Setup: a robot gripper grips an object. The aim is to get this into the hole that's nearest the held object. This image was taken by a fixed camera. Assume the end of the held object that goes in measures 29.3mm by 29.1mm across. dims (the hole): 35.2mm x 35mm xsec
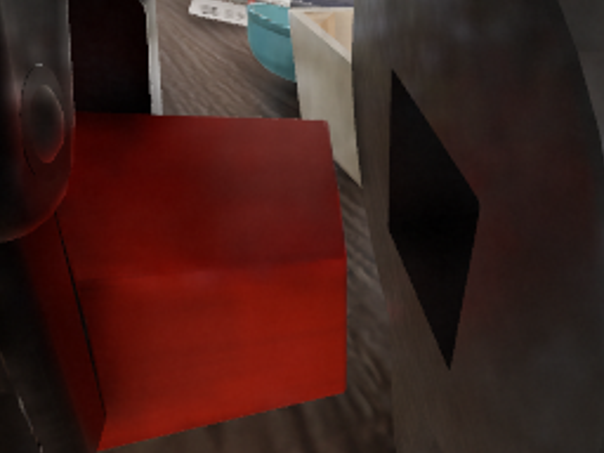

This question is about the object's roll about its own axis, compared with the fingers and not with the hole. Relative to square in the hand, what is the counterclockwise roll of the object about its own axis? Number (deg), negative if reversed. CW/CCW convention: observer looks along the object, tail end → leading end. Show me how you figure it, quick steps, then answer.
Across its leading end, its midline runs from [331, 192] to [348, 336]
Square in the fingers, that would run from [331, 192] to [348, 336]
So it's rolled about 0°
Answer: 0
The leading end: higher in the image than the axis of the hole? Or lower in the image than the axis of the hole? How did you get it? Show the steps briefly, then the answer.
Leading end at [338, 254], hole at [420, 219]
Gap along the axis ≈ 11.9 mm
Pushed straight in, it lands at [419, 238]
Its miss has a component of 17.8 px toward the bottom of the picture
Scale that way ≈ 6.23 px/mm
Offset = 17.8 / 6.23 = 2.9 mm
Answer: Lower
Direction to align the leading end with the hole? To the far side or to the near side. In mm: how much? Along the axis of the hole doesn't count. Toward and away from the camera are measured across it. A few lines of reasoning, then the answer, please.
Leading end at [338, 254], hole at [420, 219]
Gap along the axis ≈ 11.9 mm
Pushed straight in, it lands at [419, 238]
Its miss has a component of 4.8 px to the far side
Scale that way ≈ 1.71 px/mm
Offset = 4.8 / 1.71 = 2.8 mm
Answer: 2.8 mm to the near side
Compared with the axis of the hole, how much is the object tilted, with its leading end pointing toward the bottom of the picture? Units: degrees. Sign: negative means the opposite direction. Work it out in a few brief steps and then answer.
Leading end at [338, 254]
20 mm back along its center line: [159, 271]
If it were straight, that would be at [159, 289]
The difference has a component of 17.5 px toward the top of the picture
At about 8.04 px/mm, that's 17.5 / 8.04 = 2.2 mm
Its tail end leans asin(2.2 / 20) = 6° that way, so its leading end points toward the bottom of the picture
Answer: +6
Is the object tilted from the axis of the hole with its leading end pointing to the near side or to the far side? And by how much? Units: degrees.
3° to the near side
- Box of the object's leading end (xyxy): [329, 116, 348, 394]
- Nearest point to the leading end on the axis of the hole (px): [337, 234]
